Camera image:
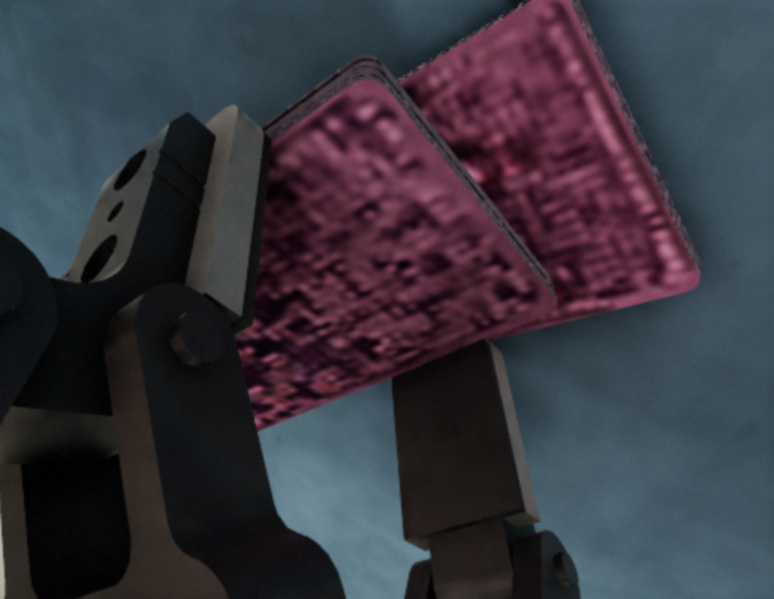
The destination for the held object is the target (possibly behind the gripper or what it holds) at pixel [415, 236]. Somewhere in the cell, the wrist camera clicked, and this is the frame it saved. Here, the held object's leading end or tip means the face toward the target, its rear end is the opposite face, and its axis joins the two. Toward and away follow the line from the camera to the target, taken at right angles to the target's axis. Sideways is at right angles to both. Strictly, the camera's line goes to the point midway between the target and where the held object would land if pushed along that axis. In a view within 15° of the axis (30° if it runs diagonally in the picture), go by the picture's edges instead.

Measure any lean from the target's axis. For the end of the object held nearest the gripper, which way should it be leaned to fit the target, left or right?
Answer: left
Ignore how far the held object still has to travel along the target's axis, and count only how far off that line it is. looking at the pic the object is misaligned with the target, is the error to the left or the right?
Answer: to the left
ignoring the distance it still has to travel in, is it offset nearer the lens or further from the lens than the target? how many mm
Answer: further from the lens, 12.4 mm
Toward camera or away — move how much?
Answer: 12.4 mm toward the camera.
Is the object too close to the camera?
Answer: No.
